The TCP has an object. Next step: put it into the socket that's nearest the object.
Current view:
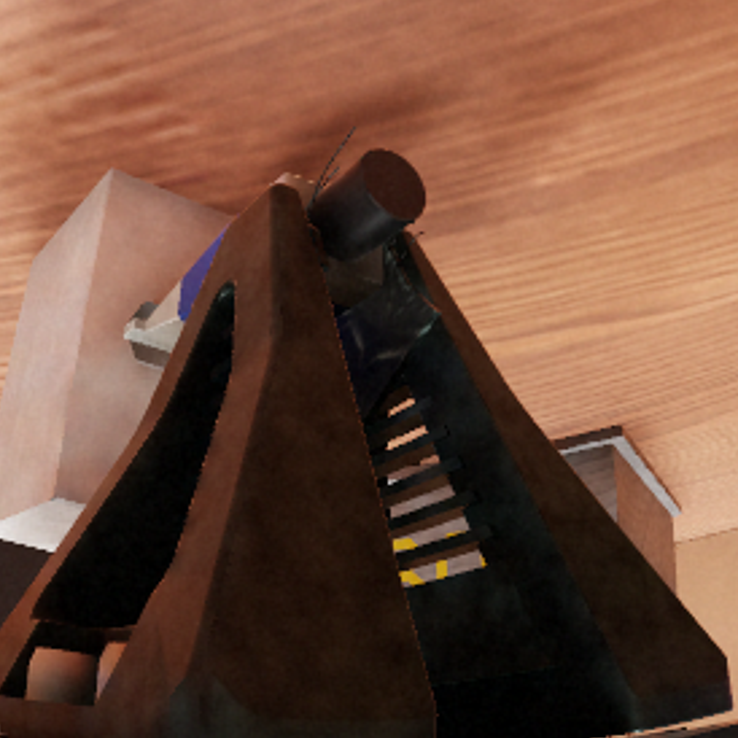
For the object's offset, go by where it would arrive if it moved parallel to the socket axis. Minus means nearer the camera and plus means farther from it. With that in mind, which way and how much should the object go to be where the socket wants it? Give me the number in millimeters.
+2.8 mm
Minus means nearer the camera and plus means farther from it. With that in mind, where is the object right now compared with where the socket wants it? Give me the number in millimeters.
-2.8 mm
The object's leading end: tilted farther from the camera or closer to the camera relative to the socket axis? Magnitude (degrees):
0°
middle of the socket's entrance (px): (183, 344)
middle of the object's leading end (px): (178, 349)
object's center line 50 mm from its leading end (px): (334, 231)
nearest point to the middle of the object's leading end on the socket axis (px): (188, 341)
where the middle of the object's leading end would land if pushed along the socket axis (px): (173, 352)
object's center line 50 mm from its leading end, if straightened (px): (339, 236)
